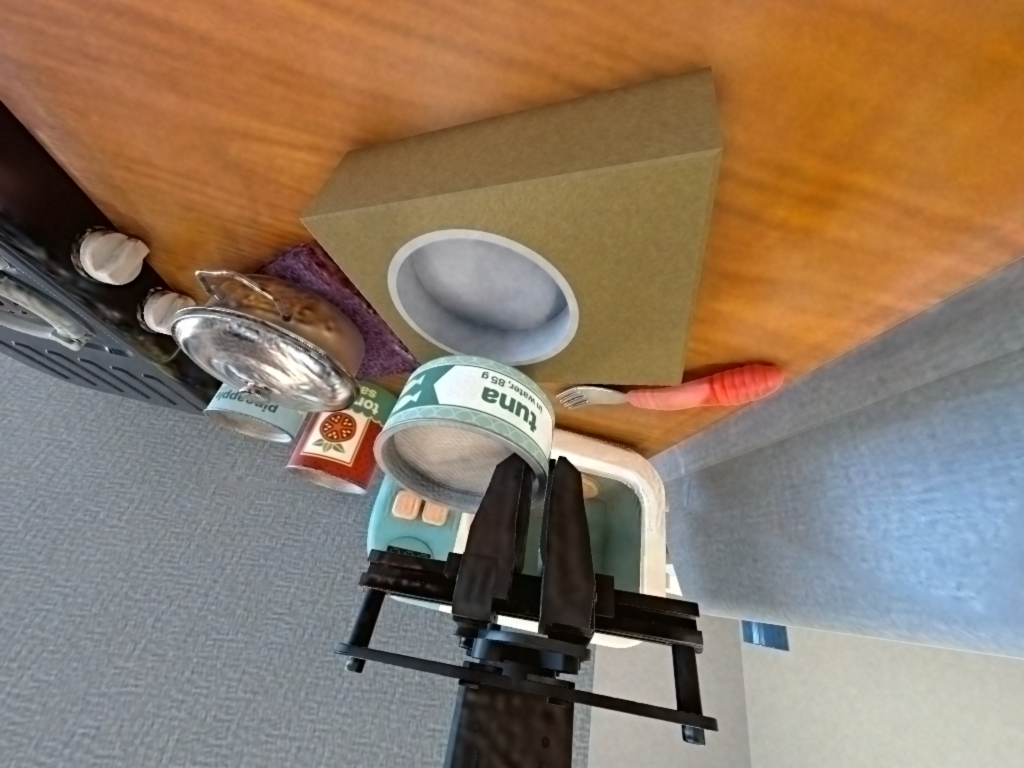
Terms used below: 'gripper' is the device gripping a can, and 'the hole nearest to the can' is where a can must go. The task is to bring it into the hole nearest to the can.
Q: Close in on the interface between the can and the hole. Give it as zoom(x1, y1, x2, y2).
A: zoom(320, 130, 690, 500)
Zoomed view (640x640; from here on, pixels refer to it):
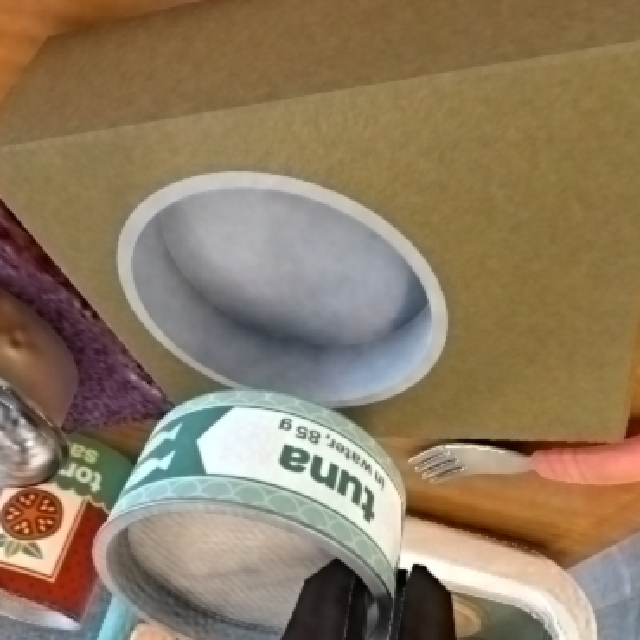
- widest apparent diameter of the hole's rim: 310 px
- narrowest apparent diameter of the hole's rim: 198 px
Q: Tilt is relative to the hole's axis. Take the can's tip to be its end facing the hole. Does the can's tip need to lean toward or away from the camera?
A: It needs to lean toward the camera.
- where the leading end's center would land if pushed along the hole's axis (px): (300,392)
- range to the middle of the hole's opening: 14.9 cm
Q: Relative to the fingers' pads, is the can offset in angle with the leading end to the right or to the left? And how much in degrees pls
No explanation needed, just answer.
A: 1.0° right
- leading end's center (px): (276,484)
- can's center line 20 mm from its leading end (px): (255,552)
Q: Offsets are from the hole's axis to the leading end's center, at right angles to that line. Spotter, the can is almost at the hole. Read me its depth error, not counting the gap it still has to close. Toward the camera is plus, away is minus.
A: -29.2 mm
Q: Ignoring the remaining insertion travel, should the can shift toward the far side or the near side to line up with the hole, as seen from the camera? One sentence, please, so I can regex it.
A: It should shift toward the near side.
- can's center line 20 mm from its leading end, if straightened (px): (256,561)
